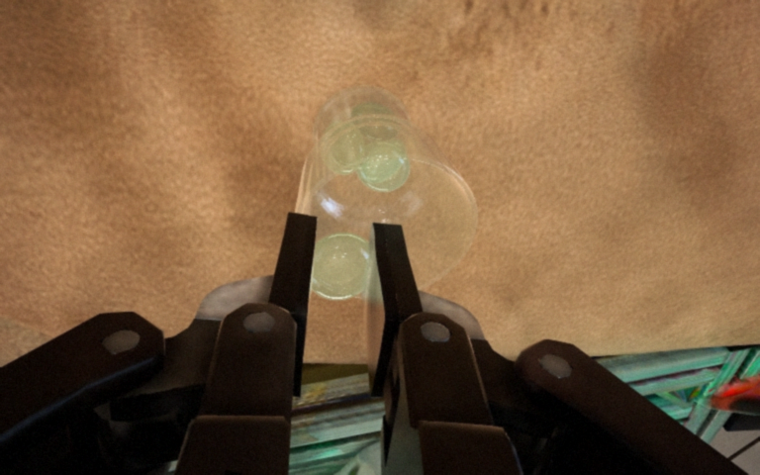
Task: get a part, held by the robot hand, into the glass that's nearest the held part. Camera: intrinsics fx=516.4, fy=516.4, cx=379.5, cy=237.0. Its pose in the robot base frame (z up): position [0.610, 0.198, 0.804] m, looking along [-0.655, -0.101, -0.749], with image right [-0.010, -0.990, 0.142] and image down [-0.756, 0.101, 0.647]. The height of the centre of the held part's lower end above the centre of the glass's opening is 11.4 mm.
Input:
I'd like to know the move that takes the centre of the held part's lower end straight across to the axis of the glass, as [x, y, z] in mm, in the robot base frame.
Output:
[-3.5, -13.7, 0.0]
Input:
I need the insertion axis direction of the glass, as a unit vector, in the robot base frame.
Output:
[0.00, 0.00, -1.00]
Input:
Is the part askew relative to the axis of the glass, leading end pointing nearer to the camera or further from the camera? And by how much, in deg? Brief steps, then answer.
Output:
If it were straight, the part would be seen about 43° from end-on
It's seen about 32° from end-on
Its back end leans 43 - 32 = 11° nearer to the camera, so its leading end points further from the camera
Answer: further, 11°
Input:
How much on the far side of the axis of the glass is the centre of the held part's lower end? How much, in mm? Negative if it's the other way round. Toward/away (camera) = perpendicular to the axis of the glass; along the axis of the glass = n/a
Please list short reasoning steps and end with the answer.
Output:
Leading end at (339, 259), glass at (386, 235)
Gap along the axis ≈ 11.4 mm
Pushed straight in, it lands at (336, 230)
Its miss has a component of 13.8 px nearer to the camera
Scale that way ≈ 2.8 px/mm
Offset = 13.8 / 2.8 = 4.9 mm
Answer: -4.9
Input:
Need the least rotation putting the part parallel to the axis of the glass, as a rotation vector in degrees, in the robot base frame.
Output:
[1, -11, 0]
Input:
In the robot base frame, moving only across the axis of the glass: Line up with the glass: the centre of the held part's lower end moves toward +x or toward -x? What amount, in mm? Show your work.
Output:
Move to the right ≈ 13.3 mm, along [0.10, -0.99, 0.00]
Move further from the camera ≈ 4.9 mm, along [-0.99, -0.10, 0.00]
x: 13.3 × 0.1 + 4.9 × -0.99 = -3.5 mm
Answer: -x, 3.5 mm
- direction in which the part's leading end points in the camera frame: [-0.12, -0.50, 0.86]
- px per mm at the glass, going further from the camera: 2.7
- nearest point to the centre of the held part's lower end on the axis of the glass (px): (393, 263)
